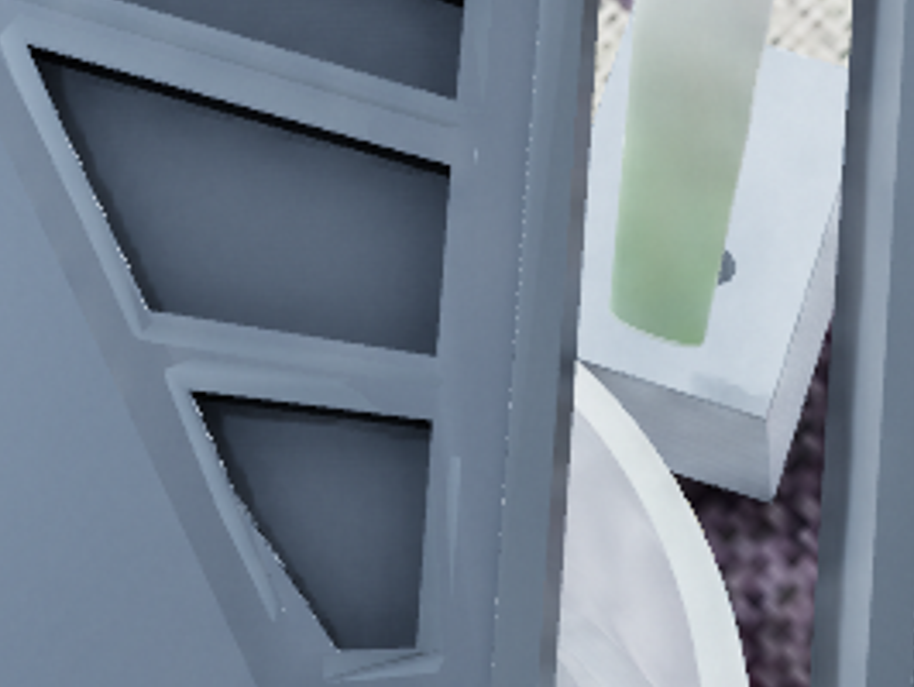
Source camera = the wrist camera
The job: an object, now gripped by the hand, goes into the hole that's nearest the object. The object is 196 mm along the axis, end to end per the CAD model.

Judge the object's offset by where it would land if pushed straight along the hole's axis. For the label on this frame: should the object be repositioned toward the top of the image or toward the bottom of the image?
Top

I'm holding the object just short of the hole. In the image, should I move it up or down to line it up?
up

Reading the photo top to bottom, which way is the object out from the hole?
Toward the bottom

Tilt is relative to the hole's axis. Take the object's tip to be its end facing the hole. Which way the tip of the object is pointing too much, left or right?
It points too much to the left.

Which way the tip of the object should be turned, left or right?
It should be turned to the right.

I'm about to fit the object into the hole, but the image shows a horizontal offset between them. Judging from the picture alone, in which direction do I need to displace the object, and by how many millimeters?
Right, 1.3 mm.

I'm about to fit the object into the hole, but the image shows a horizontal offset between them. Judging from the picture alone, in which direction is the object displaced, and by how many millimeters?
Left, 1.3 mm.
